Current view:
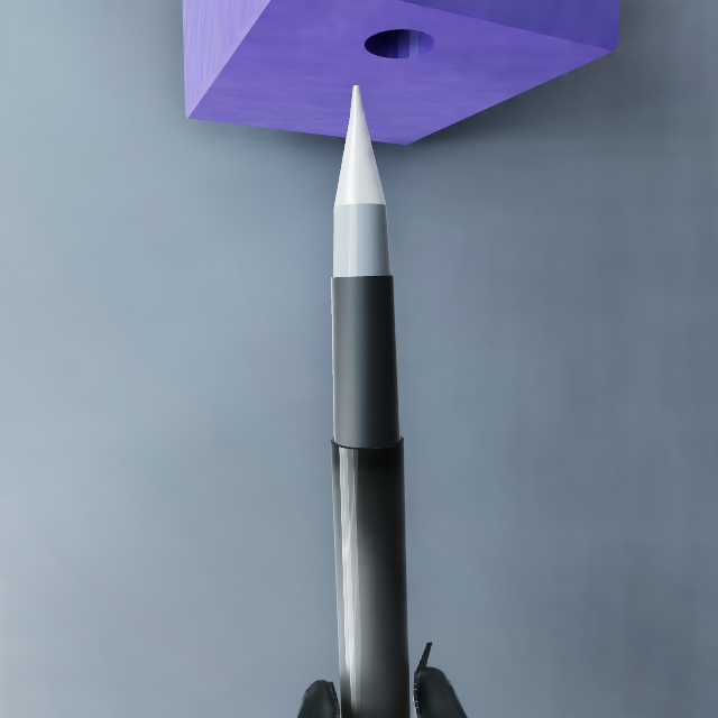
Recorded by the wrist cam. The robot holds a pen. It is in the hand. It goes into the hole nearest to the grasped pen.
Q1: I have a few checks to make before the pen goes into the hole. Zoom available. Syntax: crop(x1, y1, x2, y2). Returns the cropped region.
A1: crop(150, 0, 470, 320)
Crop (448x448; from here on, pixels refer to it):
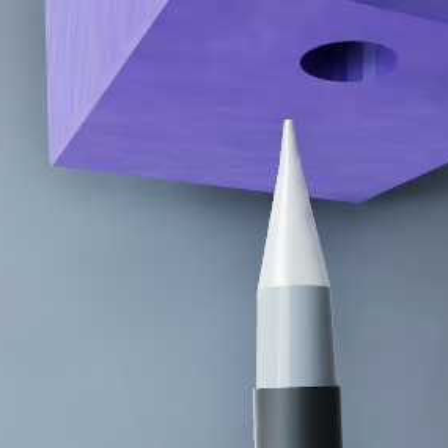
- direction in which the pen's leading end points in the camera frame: [-0.03, -0.99, -0.12]
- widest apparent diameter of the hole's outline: 99 px
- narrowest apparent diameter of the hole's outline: 40 px
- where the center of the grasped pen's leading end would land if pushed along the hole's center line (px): (288, 63)
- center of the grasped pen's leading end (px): (288, 121)
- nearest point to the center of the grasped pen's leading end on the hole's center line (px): (349, 120)
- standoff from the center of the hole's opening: 5.0 mm
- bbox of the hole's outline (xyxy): [300, 41, 399, 81]

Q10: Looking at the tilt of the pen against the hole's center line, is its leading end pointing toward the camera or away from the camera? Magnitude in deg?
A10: toward, 1°

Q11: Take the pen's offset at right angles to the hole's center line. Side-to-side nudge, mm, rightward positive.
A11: 5.5 mm

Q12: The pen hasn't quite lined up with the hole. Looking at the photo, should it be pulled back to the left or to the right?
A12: It should be pulled back to the right.

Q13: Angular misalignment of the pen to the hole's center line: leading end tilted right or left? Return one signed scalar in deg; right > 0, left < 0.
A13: -2
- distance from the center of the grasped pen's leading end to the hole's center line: 5.5 mm
